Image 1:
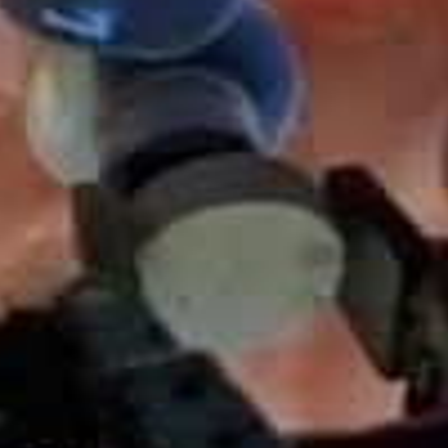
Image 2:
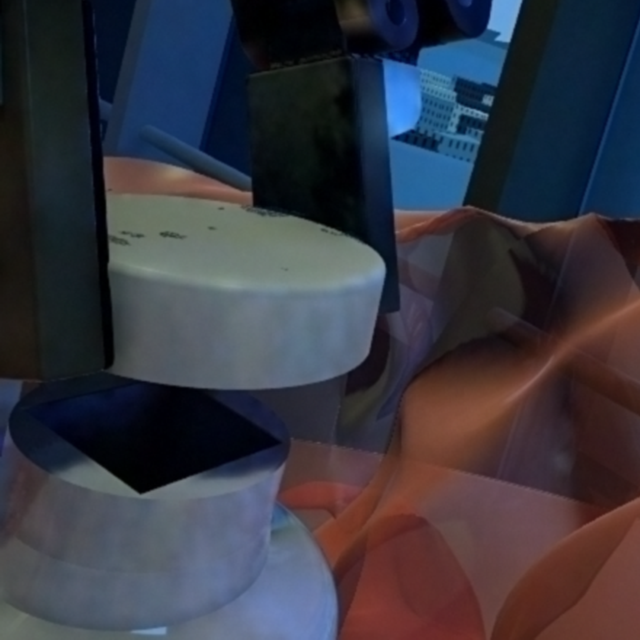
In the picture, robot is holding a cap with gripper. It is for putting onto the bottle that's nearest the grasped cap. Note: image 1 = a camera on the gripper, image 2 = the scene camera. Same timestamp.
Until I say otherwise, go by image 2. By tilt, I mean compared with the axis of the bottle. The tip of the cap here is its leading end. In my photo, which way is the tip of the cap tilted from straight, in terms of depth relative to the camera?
Toward the camera
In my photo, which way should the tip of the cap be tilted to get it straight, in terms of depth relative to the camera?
Away from the camera
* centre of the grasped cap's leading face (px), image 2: [209, 322]
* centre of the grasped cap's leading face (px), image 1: [221, 239]
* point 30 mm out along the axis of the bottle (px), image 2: [219, 192]
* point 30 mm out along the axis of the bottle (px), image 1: [218, 322]
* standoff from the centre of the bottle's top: 0.0129 m
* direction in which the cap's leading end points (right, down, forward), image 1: [-0.04, -0.61, 0.79]
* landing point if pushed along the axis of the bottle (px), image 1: [206, 186]
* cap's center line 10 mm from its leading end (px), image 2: [222, 244]
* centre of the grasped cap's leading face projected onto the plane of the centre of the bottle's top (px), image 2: [184, 416]
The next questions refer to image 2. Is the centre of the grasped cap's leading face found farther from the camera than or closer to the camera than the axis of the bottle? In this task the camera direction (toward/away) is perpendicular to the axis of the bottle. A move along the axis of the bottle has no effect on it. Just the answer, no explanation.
farther
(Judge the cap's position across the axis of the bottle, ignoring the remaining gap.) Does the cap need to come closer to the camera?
Yes.
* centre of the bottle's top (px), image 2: [160, 425]
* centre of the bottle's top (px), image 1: [185, 190]
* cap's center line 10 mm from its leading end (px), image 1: [232, 281]
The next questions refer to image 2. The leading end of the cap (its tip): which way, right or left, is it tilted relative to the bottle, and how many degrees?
Right, 4.0°
